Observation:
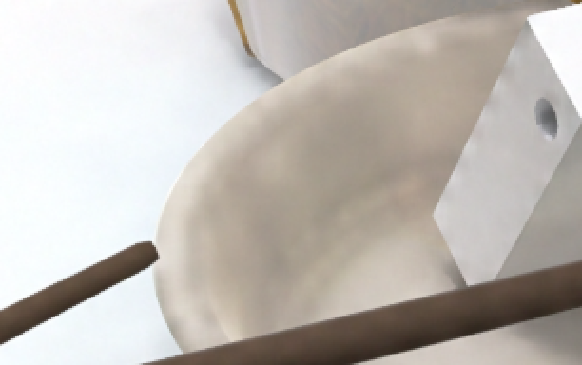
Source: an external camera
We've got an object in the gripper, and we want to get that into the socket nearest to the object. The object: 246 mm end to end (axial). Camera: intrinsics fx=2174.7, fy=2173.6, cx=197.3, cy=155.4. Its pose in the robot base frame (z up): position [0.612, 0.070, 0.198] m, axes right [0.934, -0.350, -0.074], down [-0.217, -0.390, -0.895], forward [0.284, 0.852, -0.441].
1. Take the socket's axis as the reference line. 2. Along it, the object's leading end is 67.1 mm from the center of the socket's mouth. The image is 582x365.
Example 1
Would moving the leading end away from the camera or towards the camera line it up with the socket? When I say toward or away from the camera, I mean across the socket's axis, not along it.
towards
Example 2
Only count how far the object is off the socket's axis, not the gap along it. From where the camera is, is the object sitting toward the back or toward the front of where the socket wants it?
back
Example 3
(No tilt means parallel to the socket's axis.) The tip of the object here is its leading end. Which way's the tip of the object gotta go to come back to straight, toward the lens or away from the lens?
Away
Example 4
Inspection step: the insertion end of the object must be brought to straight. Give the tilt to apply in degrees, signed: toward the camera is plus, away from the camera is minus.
-6.4°
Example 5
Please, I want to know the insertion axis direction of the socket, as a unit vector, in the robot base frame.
[1.00, 0.04, 0.00]
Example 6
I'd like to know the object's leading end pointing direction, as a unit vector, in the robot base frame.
[0.97, 0.05, 0.23]
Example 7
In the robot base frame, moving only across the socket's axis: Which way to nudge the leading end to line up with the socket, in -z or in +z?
+z
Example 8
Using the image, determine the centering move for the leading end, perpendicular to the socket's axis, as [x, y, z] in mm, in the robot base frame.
[0.0, -0.4, 4.7]
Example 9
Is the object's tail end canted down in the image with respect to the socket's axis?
yes
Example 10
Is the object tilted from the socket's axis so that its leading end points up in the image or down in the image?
up
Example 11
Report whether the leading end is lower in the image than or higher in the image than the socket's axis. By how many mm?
lower, 3.9 mm
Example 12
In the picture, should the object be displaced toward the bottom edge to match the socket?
No
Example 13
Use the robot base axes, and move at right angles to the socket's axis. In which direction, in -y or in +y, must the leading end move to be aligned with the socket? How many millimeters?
-y, 0.4 mm
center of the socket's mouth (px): (546, 119)
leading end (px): (154, 249)
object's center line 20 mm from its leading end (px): (35, 310)
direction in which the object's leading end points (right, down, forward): [0.87, -0.44, 0.21]
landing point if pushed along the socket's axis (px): (545, 145)
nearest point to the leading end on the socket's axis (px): (152, 222)
